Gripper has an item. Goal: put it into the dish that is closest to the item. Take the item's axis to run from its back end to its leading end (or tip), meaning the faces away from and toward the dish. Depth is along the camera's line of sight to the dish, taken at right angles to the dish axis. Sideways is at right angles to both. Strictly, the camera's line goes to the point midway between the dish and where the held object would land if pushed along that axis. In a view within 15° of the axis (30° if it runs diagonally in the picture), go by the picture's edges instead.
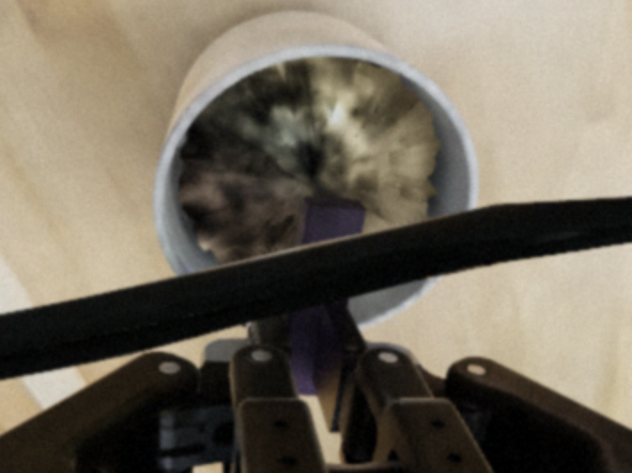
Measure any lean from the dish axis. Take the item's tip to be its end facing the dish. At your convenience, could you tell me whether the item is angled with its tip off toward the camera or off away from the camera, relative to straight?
Away
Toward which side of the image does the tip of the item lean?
Left
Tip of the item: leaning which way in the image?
Left
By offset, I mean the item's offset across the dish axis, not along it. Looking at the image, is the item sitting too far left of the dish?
Yes
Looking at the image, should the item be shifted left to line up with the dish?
No
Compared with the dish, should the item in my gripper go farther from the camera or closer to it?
It should go closer to the camera.
